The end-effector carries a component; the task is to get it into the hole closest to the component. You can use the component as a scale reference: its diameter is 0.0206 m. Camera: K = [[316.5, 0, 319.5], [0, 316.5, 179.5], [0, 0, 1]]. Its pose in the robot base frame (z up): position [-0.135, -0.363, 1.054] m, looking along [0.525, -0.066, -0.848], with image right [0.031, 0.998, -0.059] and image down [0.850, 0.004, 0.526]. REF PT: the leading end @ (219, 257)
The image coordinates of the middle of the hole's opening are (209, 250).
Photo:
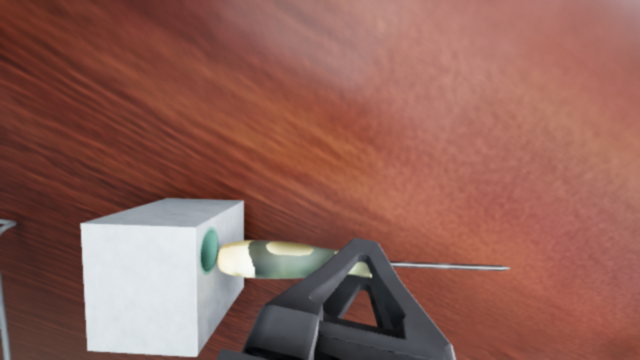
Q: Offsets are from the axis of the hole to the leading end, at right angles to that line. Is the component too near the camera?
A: No
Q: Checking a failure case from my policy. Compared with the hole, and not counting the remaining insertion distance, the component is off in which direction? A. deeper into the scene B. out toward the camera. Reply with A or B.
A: A
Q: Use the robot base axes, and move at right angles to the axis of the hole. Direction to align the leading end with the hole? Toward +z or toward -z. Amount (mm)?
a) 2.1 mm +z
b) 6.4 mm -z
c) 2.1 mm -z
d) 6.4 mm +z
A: d
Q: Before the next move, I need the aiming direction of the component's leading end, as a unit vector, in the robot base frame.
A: [-0.03, -1.00, 0.01]
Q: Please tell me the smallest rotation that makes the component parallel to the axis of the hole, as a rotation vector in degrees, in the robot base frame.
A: [1, 0, 0]
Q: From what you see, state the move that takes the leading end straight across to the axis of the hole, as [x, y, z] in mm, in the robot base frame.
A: [-11.6, 0.3, 6.4]
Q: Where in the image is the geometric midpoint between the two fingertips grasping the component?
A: (366, 253)
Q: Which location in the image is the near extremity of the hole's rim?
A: (201, 249)
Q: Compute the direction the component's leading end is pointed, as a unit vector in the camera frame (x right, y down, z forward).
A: [-1.00, -0.02, 0.04]
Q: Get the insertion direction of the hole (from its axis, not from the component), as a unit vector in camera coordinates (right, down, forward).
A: [-1.00, -0.03, 0.05]
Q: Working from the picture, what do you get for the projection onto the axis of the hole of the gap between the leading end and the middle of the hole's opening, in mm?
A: 1.1
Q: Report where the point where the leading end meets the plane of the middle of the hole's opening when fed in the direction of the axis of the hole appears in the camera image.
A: (217, 257)
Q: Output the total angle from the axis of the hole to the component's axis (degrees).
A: 1
